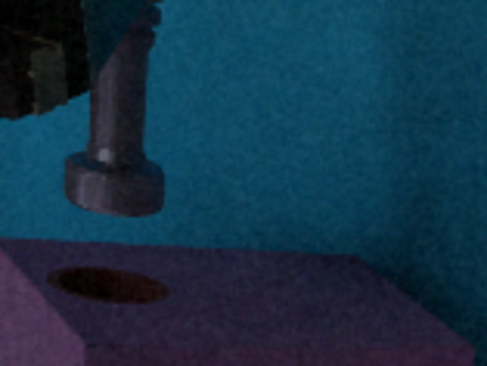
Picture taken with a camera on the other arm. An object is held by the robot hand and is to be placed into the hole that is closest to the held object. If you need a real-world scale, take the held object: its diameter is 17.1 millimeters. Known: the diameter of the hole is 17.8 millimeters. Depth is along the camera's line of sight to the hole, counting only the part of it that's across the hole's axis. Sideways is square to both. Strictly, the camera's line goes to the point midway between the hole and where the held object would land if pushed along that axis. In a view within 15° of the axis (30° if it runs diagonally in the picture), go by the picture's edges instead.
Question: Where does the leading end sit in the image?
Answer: (114, 203)
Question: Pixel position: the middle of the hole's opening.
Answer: (109, 285)
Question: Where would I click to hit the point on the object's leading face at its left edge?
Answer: (63, 197)
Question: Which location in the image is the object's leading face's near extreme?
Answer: (113, 217)
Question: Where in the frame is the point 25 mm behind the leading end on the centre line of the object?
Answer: (119, 79)
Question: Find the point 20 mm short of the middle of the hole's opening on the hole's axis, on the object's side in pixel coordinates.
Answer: (116, 190)
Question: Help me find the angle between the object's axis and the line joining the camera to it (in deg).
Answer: 73 degrees
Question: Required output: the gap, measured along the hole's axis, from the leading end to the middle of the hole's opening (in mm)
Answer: 17.4 mm
